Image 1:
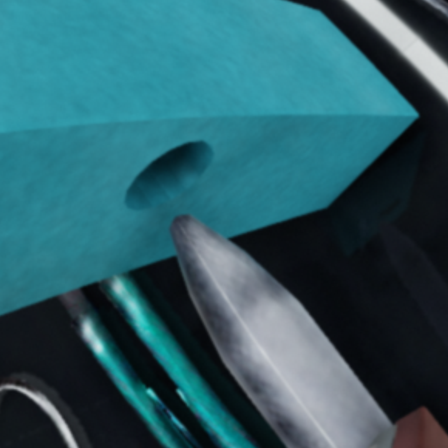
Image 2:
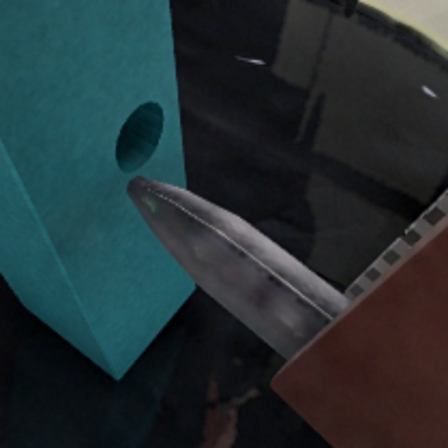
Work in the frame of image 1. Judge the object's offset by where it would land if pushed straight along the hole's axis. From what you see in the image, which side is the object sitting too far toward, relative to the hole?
The left
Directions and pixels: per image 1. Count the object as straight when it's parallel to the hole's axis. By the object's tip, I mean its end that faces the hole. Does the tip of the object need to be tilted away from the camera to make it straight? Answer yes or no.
yes
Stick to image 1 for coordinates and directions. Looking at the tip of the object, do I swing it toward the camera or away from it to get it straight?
Away
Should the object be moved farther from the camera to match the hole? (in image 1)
No
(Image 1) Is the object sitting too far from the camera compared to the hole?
Yes
